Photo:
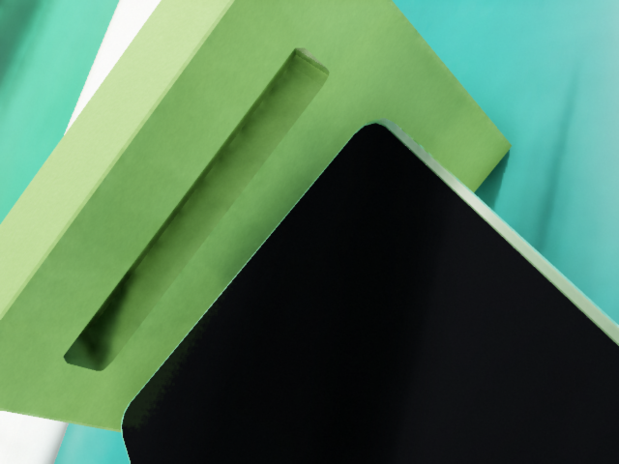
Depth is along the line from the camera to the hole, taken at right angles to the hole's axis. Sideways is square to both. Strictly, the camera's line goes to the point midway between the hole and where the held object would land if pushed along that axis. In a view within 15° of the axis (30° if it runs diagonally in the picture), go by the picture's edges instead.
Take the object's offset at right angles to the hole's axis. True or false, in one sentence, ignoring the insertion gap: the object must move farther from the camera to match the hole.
False, it must not move farther from the camera.

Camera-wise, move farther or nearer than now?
Nearer

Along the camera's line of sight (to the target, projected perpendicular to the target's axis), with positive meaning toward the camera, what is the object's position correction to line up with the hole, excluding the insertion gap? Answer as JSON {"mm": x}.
{"mm": 0.7}

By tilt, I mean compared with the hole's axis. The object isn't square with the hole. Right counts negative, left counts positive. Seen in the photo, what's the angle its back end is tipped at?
6°

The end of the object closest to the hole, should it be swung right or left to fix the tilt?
It should be swung left.

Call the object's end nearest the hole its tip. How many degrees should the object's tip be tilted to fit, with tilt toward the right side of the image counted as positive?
-6°

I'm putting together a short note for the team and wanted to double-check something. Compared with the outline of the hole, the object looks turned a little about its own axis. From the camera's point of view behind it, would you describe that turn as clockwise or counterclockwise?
Counterclockwise

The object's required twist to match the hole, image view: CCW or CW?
CW

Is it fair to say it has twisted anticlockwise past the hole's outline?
Yes
